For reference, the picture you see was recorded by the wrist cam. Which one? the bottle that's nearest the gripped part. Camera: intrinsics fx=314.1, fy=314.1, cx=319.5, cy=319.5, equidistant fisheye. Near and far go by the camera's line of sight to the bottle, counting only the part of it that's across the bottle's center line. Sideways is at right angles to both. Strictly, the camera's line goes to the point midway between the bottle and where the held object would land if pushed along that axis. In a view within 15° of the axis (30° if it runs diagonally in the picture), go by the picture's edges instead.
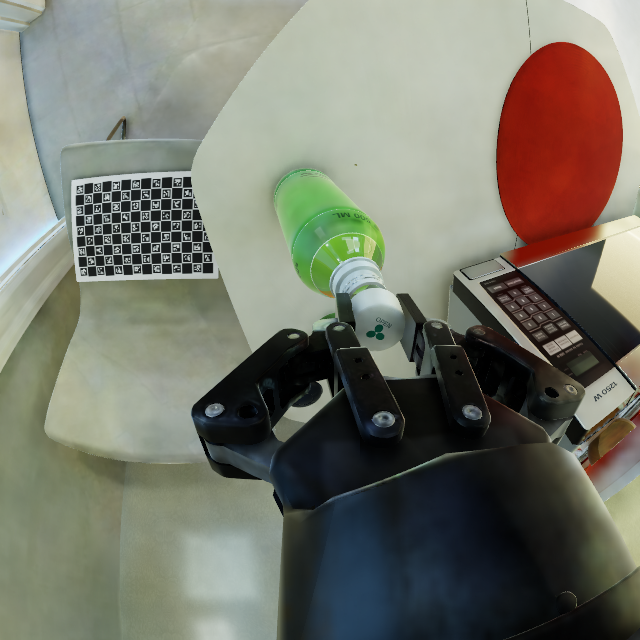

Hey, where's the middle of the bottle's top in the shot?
(367, 300)

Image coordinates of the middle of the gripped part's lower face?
(373, 311)

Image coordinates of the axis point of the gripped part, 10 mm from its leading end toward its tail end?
(375, 321)

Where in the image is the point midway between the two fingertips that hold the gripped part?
(371, 309)

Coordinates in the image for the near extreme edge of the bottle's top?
(358, 285)

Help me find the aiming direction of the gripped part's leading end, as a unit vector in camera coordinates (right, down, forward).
[0.00, -0.55, 0.83]

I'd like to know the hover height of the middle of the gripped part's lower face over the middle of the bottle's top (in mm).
6.0

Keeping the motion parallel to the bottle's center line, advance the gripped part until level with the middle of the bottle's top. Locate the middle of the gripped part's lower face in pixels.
(369, 304)

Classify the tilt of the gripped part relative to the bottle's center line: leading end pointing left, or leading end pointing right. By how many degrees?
8° right

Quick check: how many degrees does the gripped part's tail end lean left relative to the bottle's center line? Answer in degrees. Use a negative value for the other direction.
8

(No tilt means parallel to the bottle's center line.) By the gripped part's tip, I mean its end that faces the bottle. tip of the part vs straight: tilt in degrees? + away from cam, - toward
+11°

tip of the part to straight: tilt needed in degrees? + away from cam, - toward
-11°

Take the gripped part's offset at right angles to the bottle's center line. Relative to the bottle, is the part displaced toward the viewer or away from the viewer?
Away from the viewer
